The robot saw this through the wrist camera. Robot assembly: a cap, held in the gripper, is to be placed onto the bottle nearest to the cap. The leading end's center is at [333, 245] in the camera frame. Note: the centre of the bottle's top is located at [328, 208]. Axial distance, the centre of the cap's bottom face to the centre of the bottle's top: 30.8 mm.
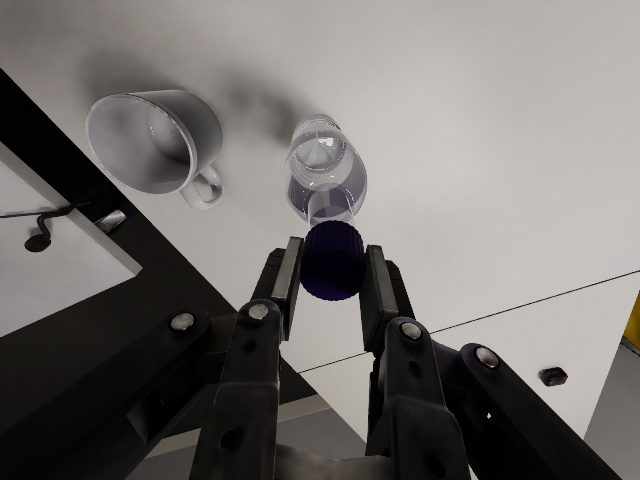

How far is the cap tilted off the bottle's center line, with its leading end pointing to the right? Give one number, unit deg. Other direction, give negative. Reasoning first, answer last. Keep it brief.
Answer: Leading end at [333, 245]
20 mm back along its center line: [332, 270]
If it were straight, that would be at [337, 270]
The difference has a component of 4.8 px to the left
At about 2.26 px/mm, that's 4.8 / 2.26 = 2.1 mm
Its rear end leans asin(2.1 / 20) = 6° that way, so its leading end points to the right
Answer: 6
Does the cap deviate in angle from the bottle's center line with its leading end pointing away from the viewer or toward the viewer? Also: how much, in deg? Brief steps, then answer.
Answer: If it were straight, the cap would be seen about 35° from end-on
It's seen about 34° from end-on
Its rear end leans 35 - 34 = 1° toward the viewer, so its leading end points away from the viewer
Answer: Away, 1°
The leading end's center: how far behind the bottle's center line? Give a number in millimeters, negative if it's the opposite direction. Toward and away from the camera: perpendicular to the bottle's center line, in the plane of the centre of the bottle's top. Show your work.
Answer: Leading end at [333, 245], bottle at [328, 208]
Gap along the axis ≈ 30.8 mm
Pushed straight on, it lands at [329, 216]
Its miss has a component of 8.8 px away from the viewer
Scale that way ≈ 1.47 px/mm
Offset = 8.8 / 1.47 = 6.0 mm
Answer: 6.0
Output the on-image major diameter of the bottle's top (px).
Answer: 52 px
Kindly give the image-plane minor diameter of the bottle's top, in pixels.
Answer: 47 px
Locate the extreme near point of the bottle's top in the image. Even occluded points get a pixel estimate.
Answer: [324, 183]
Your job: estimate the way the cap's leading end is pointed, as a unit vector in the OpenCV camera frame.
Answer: [0.07, -0.54, 0.84]
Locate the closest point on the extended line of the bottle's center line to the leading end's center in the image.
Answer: [333, 235]
